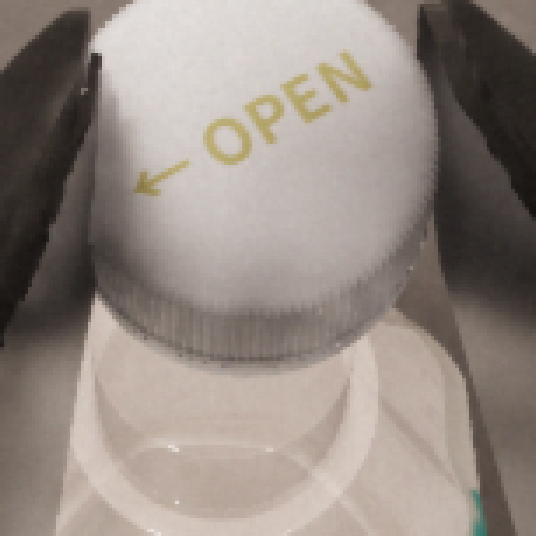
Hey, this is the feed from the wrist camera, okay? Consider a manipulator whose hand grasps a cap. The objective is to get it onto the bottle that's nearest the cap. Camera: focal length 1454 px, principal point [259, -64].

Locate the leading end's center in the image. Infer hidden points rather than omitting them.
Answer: [247, 202]

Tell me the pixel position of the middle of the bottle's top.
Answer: [223, 325]

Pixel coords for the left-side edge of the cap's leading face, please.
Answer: [72, 198]

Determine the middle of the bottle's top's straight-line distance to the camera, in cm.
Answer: 13.7 cm

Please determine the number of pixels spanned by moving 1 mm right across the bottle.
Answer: 11.0

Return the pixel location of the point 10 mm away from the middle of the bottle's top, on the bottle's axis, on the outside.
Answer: [224, 275]

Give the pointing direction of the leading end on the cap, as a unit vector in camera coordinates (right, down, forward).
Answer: [-0.01, 0.55, 0.84]

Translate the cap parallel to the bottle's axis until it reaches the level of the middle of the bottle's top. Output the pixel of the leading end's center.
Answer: [244, 282]

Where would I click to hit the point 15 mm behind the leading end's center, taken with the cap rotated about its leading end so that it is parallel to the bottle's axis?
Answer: [251, 106]

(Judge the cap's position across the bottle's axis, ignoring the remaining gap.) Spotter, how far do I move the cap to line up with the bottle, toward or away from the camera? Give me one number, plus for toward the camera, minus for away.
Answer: +4 mm

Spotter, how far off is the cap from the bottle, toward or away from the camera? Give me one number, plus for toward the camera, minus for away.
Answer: -4 mm

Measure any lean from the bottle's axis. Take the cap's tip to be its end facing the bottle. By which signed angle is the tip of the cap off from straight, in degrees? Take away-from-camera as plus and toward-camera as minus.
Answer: +6°

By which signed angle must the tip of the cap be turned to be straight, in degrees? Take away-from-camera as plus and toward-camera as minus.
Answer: -6°

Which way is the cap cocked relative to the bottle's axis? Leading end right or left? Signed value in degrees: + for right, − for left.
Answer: 1

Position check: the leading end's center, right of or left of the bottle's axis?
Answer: right

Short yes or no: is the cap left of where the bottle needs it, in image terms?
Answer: No
